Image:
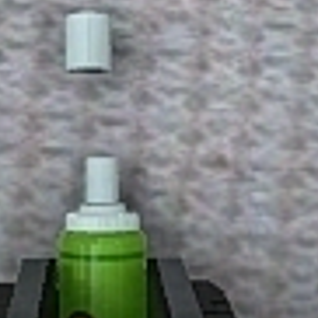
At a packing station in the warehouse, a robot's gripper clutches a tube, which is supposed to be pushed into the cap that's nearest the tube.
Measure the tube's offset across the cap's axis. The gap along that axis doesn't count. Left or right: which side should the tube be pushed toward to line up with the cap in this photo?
left
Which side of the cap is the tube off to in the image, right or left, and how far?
Right, 2.6 mm
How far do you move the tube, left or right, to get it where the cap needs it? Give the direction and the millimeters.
2.6 mm left
